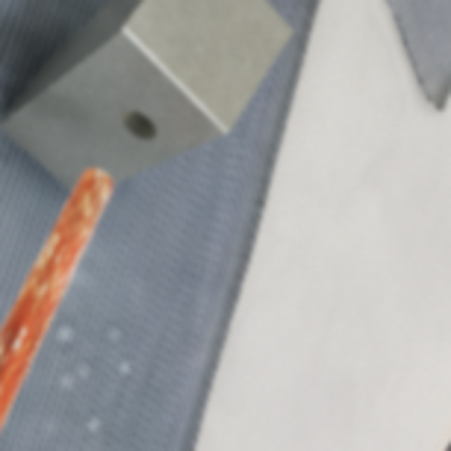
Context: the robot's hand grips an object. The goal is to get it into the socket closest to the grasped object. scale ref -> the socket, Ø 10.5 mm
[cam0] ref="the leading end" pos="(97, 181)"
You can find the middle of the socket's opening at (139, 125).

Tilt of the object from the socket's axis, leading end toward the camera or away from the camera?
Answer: away
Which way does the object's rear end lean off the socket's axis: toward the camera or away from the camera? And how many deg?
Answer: 23 degrees toward
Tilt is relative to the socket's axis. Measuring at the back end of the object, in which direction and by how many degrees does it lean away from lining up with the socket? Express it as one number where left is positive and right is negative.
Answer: -6°
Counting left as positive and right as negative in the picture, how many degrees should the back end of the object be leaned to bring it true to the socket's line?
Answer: 6°
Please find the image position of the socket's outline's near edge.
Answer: (145, 116)
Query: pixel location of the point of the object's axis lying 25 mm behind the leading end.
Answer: (66, 243)
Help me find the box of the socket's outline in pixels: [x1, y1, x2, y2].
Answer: [122, 110, 156, 139]
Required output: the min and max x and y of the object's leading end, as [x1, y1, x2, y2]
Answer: [81, 167, 113, 195]
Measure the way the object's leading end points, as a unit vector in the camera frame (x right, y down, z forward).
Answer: [0.28, -0.65, 0.70]
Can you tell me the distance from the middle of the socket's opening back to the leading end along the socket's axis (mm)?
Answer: 23
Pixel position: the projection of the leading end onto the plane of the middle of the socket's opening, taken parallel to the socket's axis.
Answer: (141, 118)
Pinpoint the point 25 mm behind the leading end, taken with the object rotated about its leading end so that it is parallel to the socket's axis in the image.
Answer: (44, 257)
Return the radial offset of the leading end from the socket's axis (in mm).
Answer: 3
